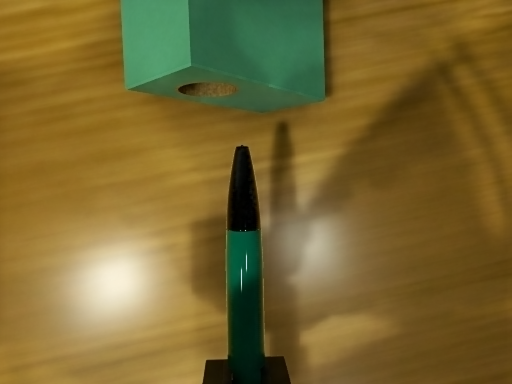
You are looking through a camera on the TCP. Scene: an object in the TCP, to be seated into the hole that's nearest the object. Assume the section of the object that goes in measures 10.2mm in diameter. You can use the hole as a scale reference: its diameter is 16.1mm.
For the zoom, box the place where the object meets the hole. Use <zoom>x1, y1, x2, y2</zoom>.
<zoom>130, 10, 420, 300</zoom>
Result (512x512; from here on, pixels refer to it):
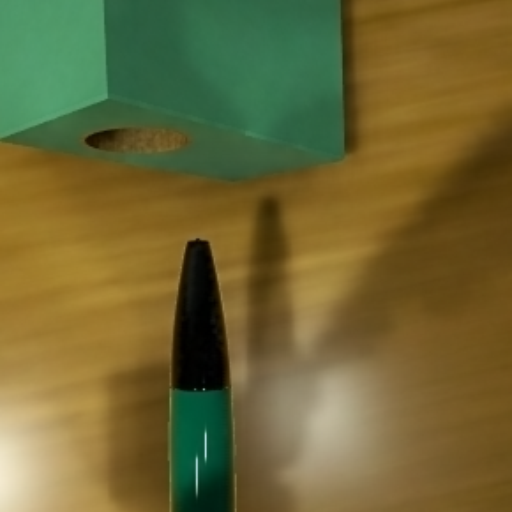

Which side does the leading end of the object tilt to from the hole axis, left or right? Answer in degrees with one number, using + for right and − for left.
+1

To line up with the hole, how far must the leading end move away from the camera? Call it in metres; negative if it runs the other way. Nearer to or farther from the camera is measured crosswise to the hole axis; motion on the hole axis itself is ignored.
+0.0048

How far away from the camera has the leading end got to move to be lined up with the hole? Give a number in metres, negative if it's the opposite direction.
+0.0048
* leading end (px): [197, 238]
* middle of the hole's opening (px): [137, 141]
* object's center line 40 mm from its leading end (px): [203, 498]
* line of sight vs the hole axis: 76 degrees
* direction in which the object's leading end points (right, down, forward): [-0.02, -1.00, -0.05]
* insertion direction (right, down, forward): [-0.04, -1.00, -0.04]
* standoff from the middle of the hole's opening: 0.0159 m
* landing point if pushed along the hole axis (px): [193, 132]
